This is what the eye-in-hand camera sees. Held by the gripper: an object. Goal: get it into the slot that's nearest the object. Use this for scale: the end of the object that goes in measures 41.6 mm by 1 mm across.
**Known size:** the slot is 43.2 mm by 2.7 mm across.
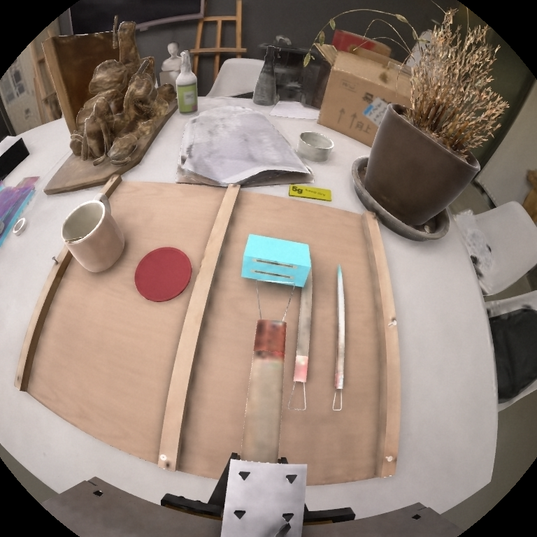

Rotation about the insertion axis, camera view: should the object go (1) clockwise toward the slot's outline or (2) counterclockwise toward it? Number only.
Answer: 1
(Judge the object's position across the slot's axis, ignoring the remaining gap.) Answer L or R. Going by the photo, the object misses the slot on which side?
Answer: R
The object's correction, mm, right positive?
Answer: -2.3 mm
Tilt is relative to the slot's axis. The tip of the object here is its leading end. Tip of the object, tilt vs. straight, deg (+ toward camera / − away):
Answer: 9°
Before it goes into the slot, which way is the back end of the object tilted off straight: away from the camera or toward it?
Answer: The back end is tilted 9° away from the camera.
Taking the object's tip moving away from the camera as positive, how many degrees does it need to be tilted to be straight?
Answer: 9°
